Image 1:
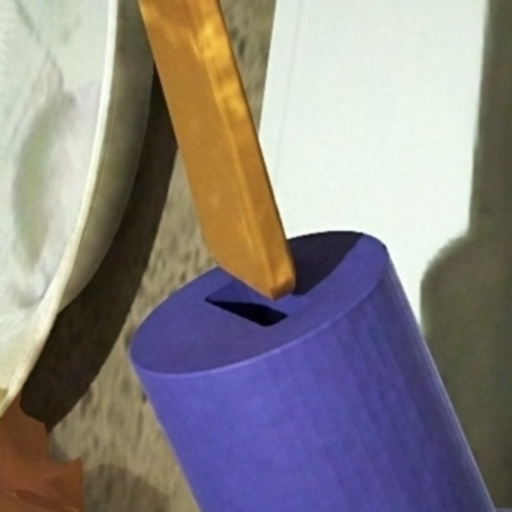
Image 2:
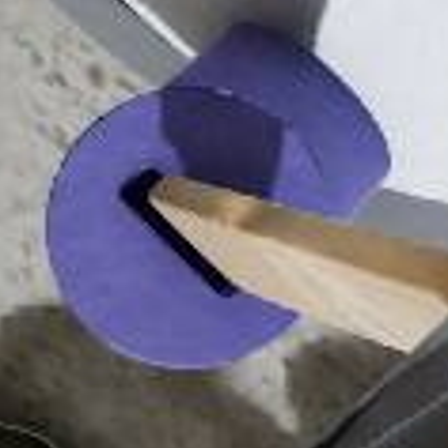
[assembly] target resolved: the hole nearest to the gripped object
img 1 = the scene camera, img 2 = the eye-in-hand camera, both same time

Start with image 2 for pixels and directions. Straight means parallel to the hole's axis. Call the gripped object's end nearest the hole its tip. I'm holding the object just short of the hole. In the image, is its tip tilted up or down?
Up
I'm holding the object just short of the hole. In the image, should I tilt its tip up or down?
Down
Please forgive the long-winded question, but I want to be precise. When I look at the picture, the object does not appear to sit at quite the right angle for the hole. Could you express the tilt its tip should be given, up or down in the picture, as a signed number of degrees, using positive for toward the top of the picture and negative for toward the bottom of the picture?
-5.2°
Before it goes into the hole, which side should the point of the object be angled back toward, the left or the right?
It should be angled back toward the right.
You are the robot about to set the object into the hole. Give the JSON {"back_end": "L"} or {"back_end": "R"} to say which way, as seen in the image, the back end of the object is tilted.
{"back_end": "R"}
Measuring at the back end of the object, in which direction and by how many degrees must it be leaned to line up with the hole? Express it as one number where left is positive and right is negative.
+9.9°
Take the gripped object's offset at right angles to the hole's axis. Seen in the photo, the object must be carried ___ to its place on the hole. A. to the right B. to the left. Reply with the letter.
B
